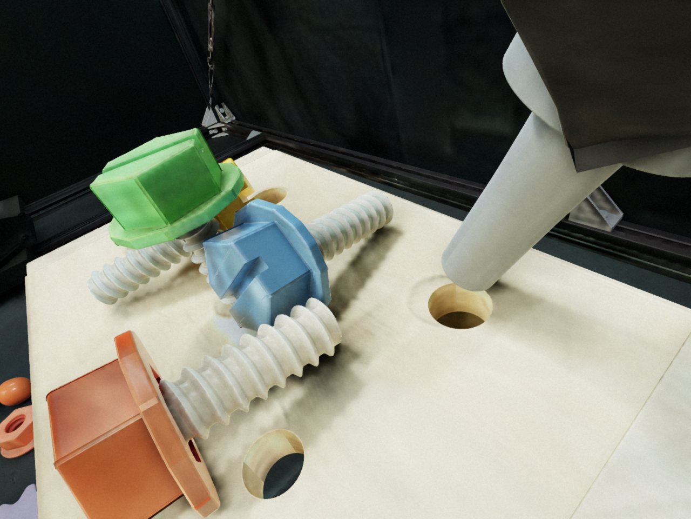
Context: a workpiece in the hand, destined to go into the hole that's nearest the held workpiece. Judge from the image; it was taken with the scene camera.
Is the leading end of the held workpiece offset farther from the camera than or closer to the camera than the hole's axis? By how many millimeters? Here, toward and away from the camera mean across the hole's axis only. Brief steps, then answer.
Lower end at [467, 267], hole at [459, 304]
Gap along the axis ≈ 7.0 mm
Pushed straight in, it lands at [467, 287]
Its miss has a component of 17.1 px farther from the camera
Scale that way ≈ 2.89 px/mm
Offset = 17.1 / 2.89 = 5.9 mm
Final answer: Farther, 5.9 mm

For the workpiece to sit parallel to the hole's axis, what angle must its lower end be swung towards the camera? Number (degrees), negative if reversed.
+11

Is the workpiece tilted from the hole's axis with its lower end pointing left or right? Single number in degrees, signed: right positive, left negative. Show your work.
Lower end at [467, 267]
30 mm back along its center line: [542, 176]
If it were straight, that would be at [466, 154]
The difference has a component of 74.8 px right
At about 5.77 px/mm, that's 74.8 / 5.77 = 13.0 mm
Its upper end leans asin(13.0 / 30) = 26° that way, so its lower end points left
Final answer: -26

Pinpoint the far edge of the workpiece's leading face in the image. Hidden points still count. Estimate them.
[469, 246]

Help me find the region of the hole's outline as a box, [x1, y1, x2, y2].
[428, 282, 492, 328]

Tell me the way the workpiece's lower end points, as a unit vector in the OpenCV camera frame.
[-0.19, 0.56, 0.81]

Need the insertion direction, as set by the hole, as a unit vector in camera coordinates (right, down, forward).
[0.21, 0.75, 0.63]
